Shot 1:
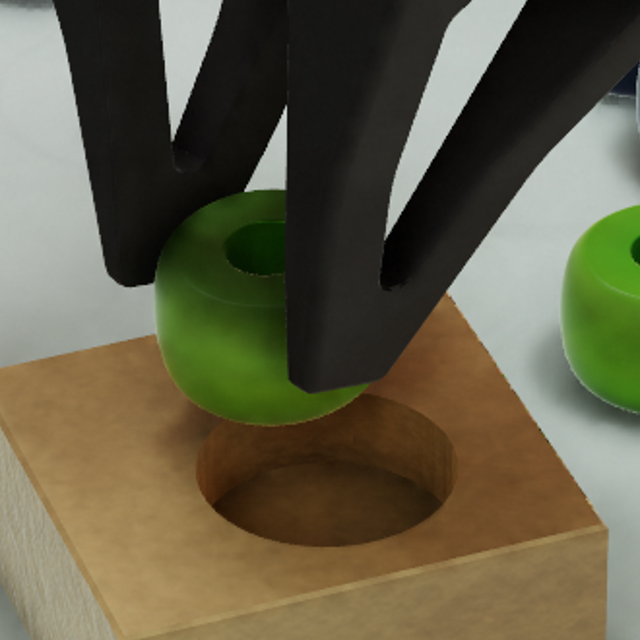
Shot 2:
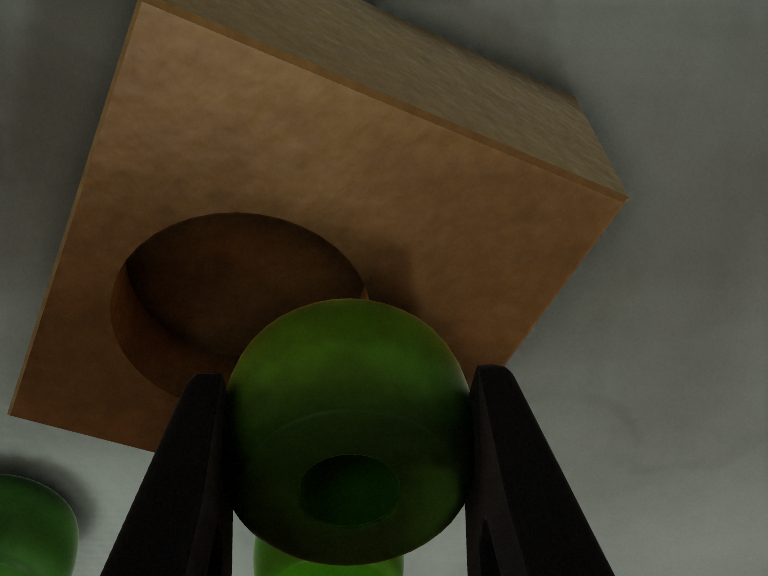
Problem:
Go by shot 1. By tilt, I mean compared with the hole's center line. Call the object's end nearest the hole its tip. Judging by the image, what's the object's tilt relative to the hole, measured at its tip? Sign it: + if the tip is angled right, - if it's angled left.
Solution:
2°
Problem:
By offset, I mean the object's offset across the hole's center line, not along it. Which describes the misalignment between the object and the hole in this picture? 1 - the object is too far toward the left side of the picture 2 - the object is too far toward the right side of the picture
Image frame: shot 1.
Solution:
1
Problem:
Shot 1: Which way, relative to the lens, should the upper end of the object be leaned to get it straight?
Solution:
Away from the lens
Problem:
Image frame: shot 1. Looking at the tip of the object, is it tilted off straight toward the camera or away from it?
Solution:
Away
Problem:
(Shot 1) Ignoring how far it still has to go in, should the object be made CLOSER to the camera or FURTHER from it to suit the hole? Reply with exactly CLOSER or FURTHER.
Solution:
CLOSER
